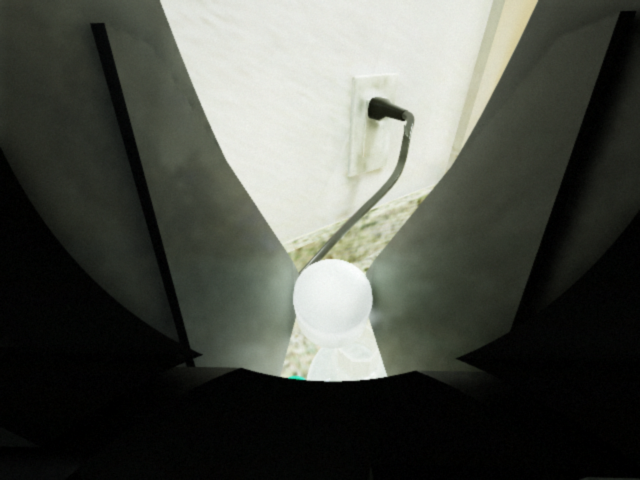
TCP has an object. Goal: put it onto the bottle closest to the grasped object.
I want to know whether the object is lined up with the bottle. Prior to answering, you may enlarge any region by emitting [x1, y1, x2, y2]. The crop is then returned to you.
[190, 220, 430, 460]
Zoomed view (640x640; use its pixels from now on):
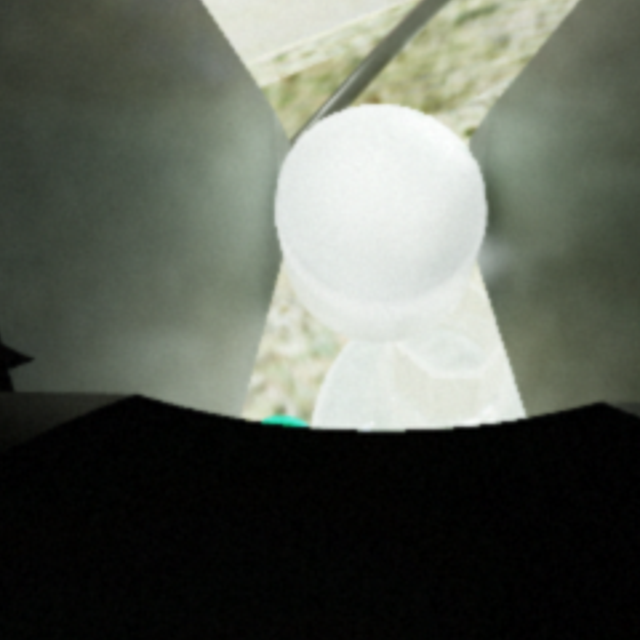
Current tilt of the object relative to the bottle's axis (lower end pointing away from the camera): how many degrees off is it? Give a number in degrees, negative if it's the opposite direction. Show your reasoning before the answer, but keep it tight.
Lower end at (378,244)
10 mm back along its center line: (379,218)
If it were straight, that would be at (378,199)
The difference has a component of 16.6 px nearer to the camera
At about 5.41 px/mm, that's 16.6 / 5.41 = 3.1 mm
Its rear end leans asin(3.1 / 10) = 18° that way, so its lower end points further from the camera
Answer: 18
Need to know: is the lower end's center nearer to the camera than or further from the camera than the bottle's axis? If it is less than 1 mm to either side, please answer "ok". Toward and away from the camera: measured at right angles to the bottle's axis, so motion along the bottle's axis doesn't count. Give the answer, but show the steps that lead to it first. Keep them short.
Lower end at (378,244), bottle at (449,323)
Gap along the axis ≈ 37.4 mm
Pushed straight on, it lands at (376,373)
Its miss has a component of 58.7 px nearer to the camera
Scale that way ≈ 4.87 px/mm
Offset = 58.7 / 4.87 = 12.1 mm
Answer: Nearer
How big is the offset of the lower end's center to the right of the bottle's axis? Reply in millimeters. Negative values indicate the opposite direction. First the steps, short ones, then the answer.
Lower end at (378,244), bottle at (449,323)
Gap along the axis ≈ 37.4 mm
Pushed straight on, it lands at (376,373)
Its miss has a component of 69.0 px to the left
Scale that way ≈ 5.26 px/mm
Offset = 69.0 / 5.26 = 13.1 mm
Answer: -13.1
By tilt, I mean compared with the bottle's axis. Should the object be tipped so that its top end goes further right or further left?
left
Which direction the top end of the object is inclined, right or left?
It is inclined to the right.
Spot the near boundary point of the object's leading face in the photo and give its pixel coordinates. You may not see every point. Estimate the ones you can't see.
(366,343)
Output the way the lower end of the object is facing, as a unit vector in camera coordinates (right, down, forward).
[0.02, 0.59, 0.81]
